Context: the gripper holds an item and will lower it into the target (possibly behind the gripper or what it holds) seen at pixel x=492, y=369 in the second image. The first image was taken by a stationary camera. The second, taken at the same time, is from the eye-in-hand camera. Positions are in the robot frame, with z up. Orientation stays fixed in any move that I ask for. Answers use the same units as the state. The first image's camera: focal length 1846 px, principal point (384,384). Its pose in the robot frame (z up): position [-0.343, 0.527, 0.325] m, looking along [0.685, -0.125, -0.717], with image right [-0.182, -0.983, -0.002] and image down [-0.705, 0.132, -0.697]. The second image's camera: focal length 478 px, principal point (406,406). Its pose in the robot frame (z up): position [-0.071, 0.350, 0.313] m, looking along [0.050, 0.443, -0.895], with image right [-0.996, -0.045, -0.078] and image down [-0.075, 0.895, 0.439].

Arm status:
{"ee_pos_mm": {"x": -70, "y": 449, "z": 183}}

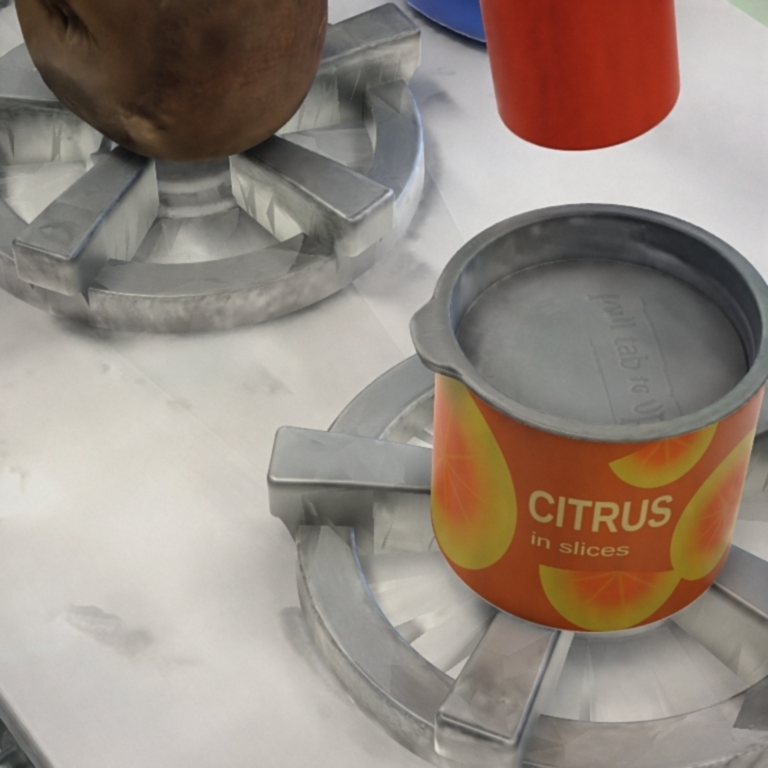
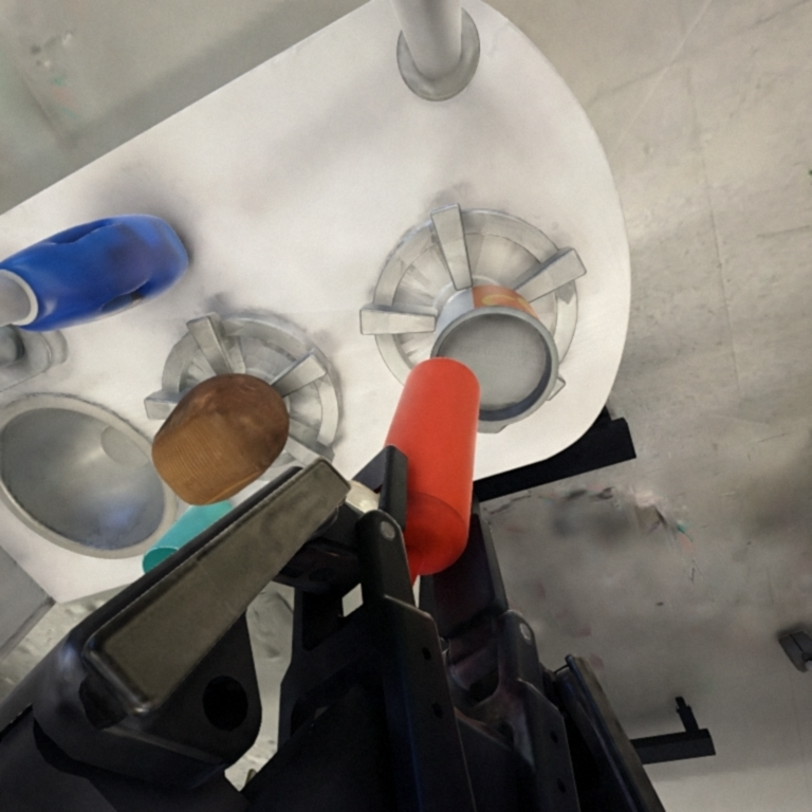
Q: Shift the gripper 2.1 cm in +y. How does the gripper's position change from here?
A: {"x": 0, "y": 21, "z": 0}
